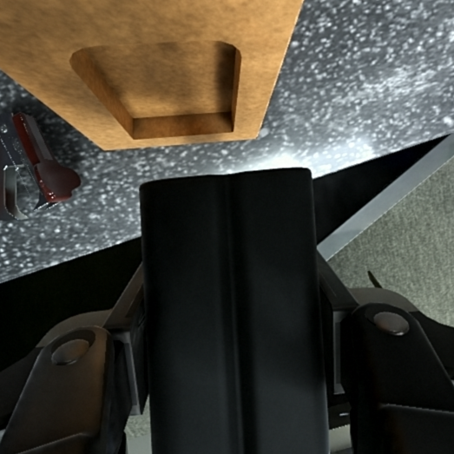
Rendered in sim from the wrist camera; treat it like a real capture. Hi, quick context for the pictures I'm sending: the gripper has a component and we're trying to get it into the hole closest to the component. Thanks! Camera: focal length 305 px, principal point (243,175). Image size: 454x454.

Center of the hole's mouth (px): (172,103)
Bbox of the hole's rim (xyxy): [53, 38, 243, 139]
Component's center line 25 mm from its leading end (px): (232,262)
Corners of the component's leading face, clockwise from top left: (129,180), (319,162), (273,184), (175,193)
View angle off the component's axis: 85°
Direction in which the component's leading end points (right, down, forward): [-0.10, -0.99, 0.10]
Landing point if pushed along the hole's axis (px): (217,100)
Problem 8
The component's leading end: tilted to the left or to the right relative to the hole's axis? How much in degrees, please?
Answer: 0°
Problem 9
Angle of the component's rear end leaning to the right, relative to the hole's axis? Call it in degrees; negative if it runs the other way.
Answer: 0
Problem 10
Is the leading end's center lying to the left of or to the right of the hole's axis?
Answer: Right
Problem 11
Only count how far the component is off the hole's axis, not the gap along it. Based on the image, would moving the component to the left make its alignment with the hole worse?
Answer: No
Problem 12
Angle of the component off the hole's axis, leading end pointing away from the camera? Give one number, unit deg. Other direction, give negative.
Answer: -6
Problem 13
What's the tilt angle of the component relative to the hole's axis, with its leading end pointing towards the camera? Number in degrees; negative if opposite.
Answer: 6
